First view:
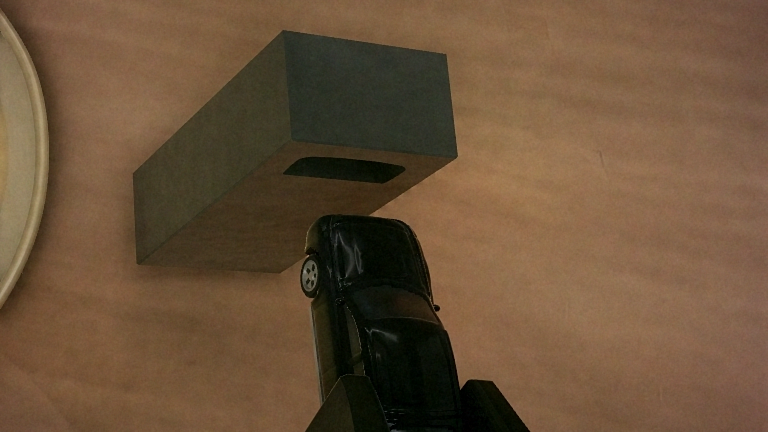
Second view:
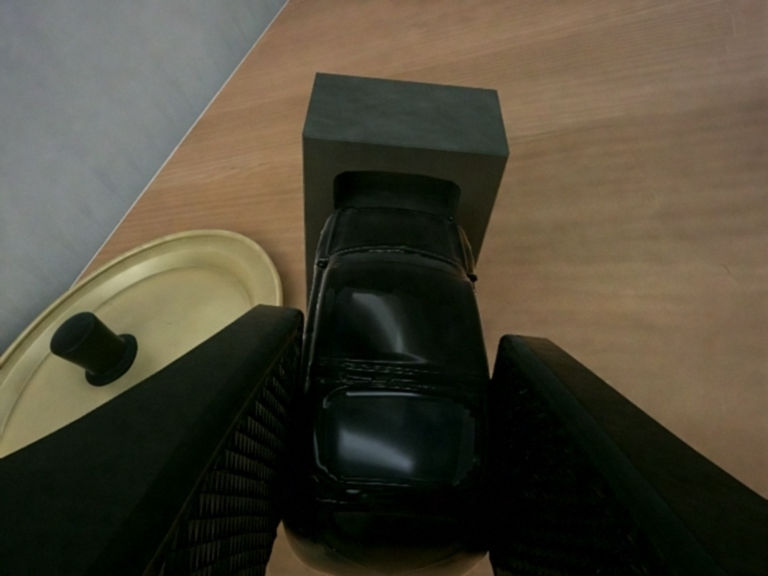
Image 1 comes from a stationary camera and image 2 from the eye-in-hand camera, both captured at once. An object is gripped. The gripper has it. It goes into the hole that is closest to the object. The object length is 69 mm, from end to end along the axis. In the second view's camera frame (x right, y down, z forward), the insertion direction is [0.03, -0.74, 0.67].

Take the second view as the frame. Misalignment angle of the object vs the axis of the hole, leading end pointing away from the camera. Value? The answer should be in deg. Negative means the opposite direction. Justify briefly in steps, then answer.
Leading end at (394,219)
50 mm back along its center line: (390,433)
If it were straight, that would be at (387,450)
The difference has a component of 15.8 px toward the camera
At about 3.34 px/mm, that's 15.8 / 3.34 = 4.7 mm
Its back end leans asin(4.7 / 50) = 5° that way, so its leading end points away from the camera
Answer: 5
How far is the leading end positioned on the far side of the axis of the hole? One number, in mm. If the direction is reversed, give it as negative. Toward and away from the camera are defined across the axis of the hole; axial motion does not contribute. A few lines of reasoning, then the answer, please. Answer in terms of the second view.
The second view: leading end at (394,219), hole at (396,197)
The first view: leading end at (359,218), hole at (346,169)
Let g be the gap along the axis, d the offset away from the second view's camera, and s the offset to the right in the second view
s ≈ -0.2 mm
In the second view it looks 4.6 mm out along the axis: 0.63 g + 0.78 d = 4.6
In the first view it looks 11.3 mm out along the axis: 0.94 g + 0.3 d + 0.14 s = 11.3
Solving: g = 13.7 mm, d = -5.2 mm
Answer: -5.2
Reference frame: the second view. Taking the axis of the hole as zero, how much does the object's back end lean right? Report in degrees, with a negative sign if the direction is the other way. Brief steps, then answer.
Leading end at (394,219)
50 mm back along its center line: (390,433)
If it were straight, that would be at (387,450)
The difference has a component of 2.0 px right
At about 7.11 px/mm, that's 2.0 / 7.11 = 0.3 mm
Its back end leans asin(0.3 / 50) = 0° that way
Answer: 0
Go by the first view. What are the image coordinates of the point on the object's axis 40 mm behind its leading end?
(383,384)
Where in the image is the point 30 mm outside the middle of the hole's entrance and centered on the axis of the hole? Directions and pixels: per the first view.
(357,292)
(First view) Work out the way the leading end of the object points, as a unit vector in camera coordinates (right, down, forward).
[-0.13, -0.91, 0.38]
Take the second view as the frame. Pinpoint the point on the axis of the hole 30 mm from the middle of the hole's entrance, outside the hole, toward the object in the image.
(393,297)
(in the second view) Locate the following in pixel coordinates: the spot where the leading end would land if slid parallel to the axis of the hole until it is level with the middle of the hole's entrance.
(395,178)
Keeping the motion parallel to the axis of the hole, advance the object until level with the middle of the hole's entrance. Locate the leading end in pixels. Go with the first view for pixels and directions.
(354,161)
